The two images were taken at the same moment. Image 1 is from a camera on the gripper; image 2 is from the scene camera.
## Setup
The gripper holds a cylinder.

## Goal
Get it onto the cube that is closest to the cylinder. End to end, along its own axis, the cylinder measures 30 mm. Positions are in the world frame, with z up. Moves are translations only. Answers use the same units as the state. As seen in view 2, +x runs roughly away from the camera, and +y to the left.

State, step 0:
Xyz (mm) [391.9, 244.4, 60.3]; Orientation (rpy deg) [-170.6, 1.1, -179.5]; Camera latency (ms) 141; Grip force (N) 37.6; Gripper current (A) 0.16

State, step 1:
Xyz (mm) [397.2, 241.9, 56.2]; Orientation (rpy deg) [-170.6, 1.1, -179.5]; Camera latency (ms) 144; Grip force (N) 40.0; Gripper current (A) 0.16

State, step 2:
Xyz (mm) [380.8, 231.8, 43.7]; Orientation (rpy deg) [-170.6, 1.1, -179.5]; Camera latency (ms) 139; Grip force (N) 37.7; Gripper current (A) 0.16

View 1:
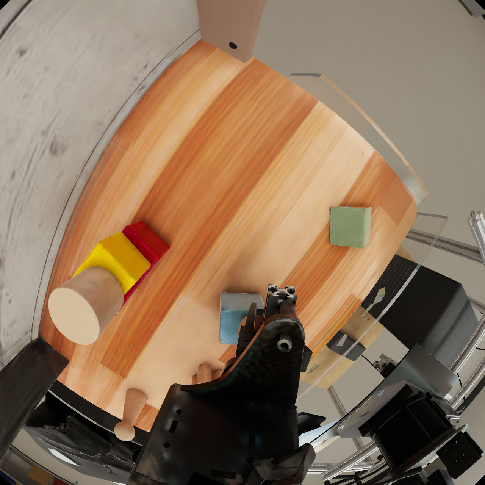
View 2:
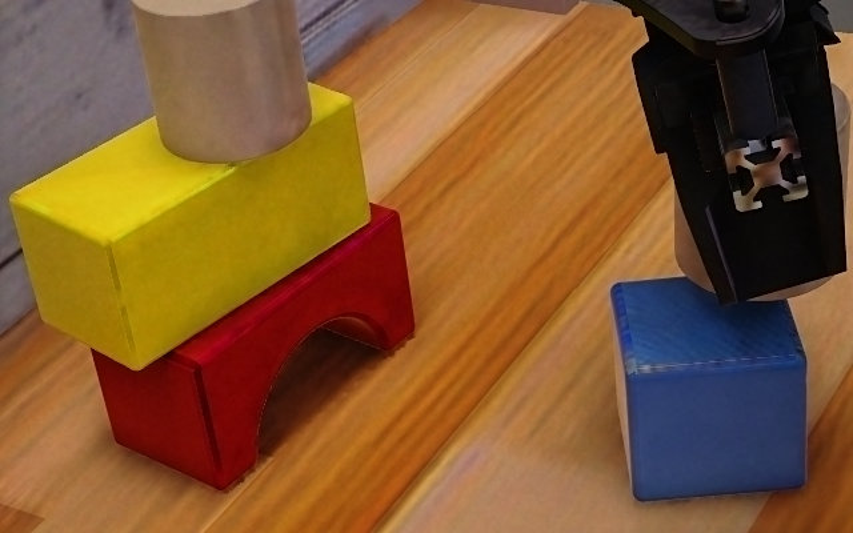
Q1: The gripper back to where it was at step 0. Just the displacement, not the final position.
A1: [11.1, 12.6, 16.6]
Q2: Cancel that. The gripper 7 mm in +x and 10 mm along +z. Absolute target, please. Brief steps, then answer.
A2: Now at [380.8, 231.8, 43.7]
Move by [7.0, 0.0, 10.0]
x: 380.8 + 7.0 = 387.8
y: 231.8 + 0.0 = 231.8
z: 43.7 + 10.0 = 53.7
Answer: [387.8, 231.8, 53.7]
